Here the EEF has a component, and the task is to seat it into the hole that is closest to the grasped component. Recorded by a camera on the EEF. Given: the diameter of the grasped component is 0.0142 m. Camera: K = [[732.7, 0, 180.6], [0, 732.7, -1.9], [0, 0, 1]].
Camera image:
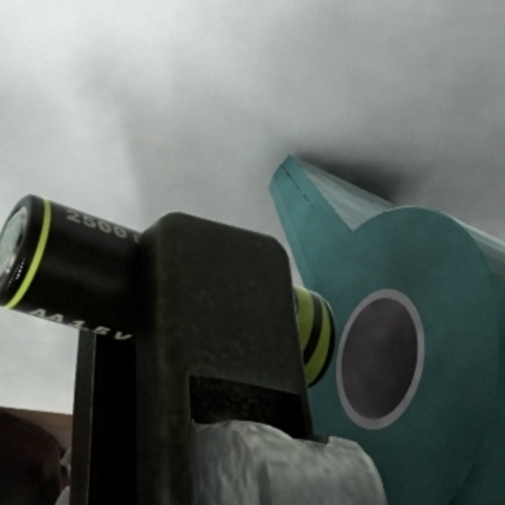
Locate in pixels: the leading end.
(313, 343)
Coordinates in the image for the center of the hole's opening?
(377, 355)
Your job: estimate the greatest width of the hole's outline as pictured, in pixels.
122 px
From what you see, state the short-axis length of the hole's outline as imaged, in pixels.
74 px
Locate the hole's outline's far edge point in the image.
(344, 343)
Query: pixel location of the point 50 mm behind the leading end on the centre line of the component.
(11, 246)
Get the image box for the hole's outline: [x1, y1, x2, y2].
[341, 297, 417, 419]
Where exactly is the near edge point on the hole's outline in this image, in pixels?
(415, 370)
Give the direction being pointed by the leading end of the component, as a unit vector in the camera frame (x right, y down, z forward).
[0.85, 0.41, 0.34]
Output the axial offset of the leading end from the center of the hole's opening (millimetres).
12 mm
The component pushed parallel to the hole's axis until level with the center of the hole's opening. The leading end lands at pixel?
(377, 368)
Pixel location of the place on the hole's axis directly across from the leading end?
(314, 330)
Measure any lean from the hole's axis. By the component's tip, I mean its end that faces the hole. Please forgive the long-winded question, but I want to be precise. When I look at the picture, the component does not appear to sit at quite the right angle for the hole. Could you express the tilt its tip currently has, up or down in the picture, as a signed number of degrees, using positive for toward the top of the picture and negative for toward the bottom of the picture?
+3.2°
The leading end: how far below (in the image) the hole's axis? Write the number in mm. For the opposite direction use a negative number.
2
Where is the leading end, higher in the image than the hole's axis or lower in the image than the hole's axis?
Lower
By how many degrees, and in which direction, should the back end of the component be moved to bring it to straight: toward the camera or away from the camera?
4.4°, away from the camera
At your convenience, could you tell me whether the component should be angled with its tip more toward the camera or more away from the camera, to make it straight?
Toward
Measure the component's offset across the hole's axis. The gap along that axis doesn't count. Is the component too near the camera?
Yes
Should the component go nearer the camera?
No
